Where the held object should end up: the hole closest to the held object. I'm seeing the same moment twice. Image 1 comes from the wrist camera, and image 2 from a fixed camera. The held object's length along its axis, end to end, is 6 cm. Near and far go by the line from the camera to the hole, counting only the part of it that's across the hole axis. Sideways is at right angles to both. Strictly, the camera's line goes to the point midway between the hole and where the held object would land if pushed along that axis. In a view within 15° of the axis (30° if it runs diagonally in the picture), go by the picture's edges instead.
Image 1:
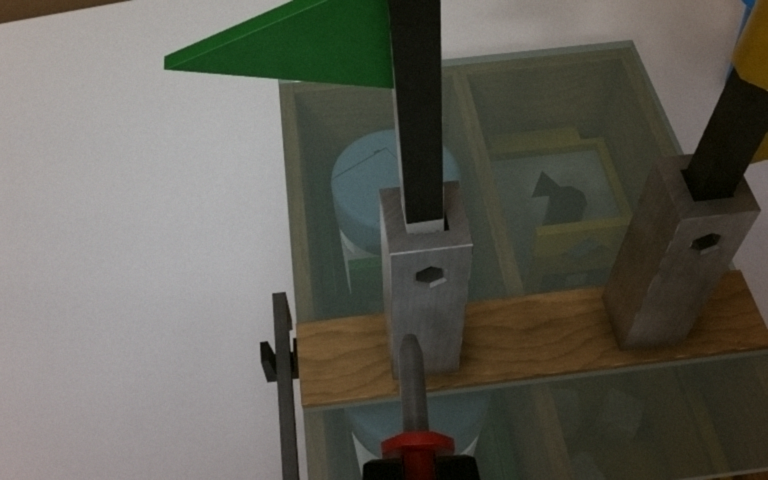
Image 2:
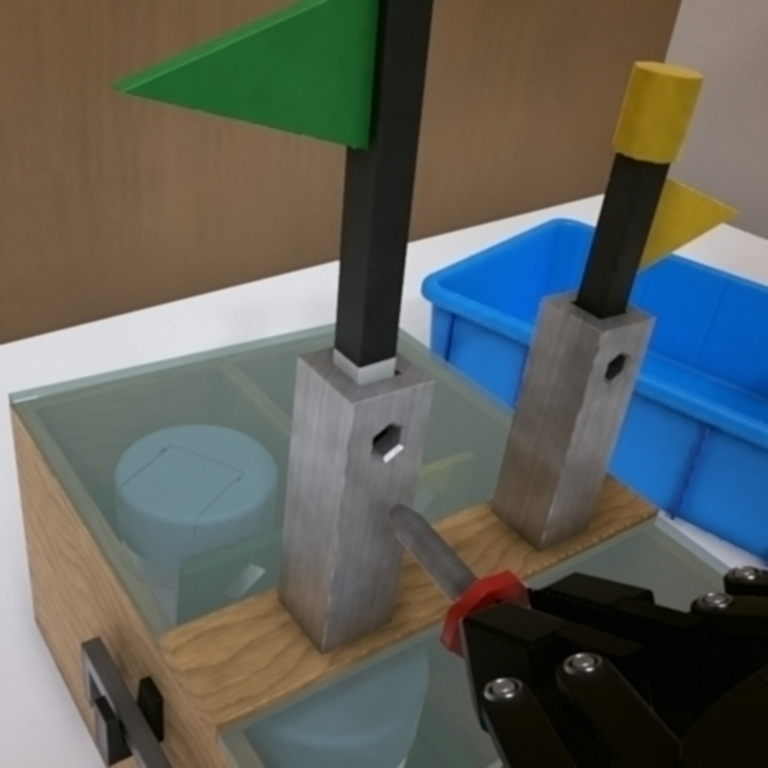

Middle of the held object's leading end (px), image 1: [409, 336]
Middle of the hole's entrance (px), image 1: [430, 277]
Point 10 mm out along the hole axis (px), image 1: [437, 312]
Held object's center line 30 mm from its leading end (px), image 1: [417, 457]
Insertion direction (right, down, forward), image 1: [-0.13, -0.81, 0.57]
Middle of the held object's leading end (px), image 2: [395, 509]
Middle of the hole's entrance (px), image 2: [388, 442]
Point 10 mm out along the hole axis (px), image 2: [419, 470]
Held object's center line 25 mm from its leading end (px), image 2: [474, 601]
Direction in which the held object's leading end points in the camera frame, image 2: [-0.52, -0.51, 0.69]
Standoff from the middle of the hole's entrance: 0.013 m
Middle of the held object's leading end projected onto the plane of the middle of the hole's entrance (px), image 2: [356, 472]
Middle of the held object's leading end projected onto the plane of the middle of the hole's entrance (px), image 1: [401, 290]
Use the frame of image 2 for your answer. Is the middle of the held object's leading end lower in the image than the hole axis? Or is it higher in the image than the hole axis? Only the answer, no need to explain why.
Lower
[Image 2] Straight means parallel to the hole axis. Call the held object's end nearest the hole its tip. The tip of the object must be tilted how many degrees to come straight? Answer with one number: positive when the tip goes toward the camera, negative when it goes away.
+2°
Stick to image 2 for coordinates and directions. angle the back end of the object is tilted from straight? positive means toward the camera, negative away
+2°
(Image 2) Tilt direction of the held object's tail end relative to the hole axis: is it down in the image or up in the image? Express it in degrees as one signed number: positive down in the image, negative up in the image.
4
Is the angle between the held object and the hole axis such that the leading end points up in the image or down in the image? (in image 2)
Up
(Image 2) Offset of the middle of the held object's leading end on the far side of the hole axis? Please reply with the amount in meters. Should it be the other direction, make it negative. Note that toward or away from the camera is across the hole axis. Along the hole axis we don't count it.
-0.001
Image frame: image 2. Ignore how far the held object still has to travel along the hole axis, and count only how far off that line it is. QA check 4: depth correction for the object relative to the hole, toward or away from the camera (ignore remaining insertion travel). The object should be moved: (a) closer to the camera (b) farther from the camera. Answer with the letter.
b
